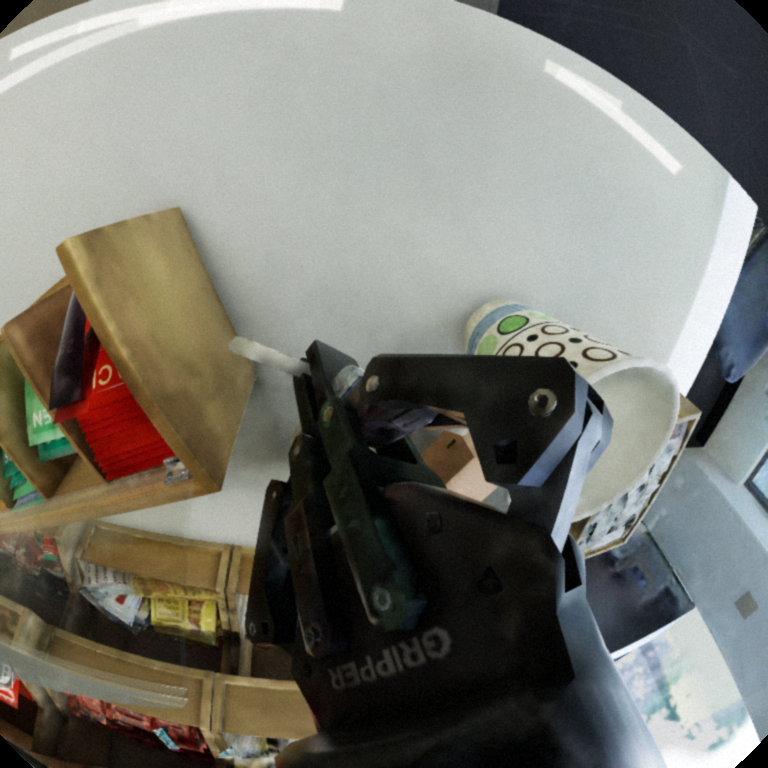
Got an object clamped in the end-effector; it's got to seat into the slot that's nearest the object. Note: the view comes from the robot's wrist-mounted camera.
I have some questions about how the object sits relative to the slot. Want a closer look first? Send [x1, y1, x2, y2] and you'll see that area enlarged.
[420, 380, 520, 480]
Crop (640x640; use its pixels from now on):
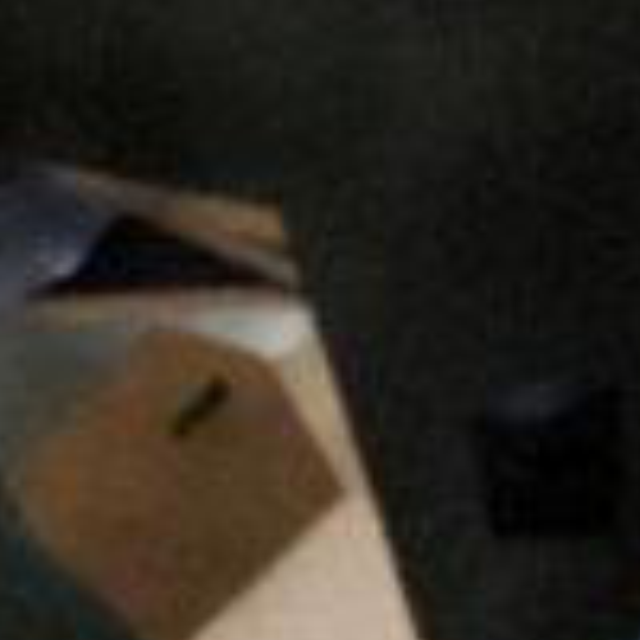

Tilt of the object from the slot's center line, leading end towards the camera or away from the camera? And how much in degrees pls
Hard to tell from this view: probably between 5° towards and 28° away. I'd look again from closer, or from another side.

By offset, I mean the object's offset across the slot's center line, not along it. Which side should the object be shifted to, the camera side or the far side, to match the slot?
The far side, 9.7 mm.

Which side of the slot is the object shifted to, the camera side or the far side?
The camera side, 9.7 mm.

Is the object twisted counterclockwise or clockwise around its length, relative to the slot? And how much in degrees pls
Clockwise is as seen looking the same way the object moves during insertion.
Unclear from this view: probably between 10° clockwise and 20° counterclockwise. I'd look again from closer, or from another side.

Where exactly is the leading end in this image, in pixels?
(301, 332)

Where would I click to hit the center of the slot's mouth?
(199, 409)

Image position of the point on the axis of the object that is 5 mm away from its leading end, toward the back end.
(271, 321)

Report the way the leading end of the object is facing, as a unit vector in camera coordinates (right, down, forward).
[0.71, 0.30, 0.64]

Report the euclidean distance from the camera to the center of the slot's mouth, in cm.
21.6 cm

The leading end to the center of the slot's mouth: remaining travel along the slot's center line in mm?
1.2 mm

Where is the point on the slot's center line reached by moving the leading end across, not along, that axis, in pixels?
(191, 406)

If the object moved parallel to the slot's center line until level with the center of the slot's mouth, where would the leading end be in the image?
(309, 335)
